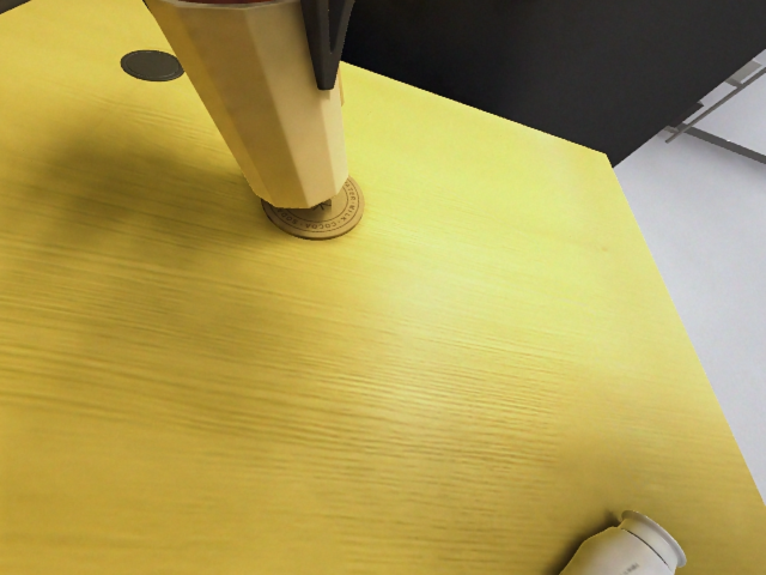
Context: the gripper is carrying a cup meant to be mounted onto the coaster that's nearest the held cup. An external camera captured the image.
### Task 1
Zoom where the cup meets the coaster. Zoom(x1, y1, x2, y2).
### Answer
zoom(100, 0, 470, 370)
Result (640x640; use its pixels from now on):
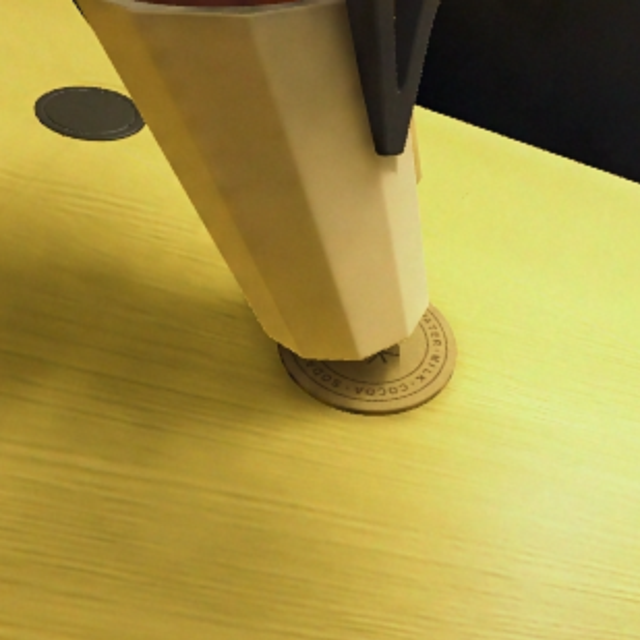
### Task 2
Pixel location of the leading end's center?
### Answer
(347, 306)
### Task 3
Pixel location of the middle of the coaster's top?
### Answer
(371, 338)
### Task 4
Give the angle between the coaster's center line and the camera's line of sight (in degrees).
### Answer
45°
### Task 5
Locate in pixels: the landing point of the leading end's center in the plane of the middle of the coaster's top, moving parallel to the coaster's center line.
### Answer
(351, 341)
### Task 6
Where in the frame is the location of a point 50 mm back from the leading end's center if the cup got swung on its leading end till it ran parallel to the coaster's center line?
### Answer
(335, 200)
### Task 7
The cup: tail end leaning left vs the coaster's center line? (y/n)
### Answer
Yes
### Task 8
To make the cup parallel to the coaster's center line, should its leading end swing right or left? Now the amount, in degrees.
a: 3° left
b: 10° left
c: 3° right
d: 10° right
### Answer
b
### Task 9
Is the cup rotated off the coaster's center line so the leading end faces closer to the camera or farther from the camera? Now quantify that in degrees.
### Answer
Closer, 6°
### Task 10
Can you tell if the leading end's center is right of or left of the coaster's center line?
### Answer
Left
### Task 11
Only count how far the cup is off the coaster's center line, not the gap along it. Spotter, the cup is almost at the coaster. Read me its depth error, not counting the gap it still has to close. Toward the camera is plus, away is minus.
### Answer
+2.3 mm
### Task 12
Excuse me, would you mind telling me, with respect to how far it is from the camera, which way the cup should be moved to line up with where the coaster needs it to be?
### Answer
Farther from the camera
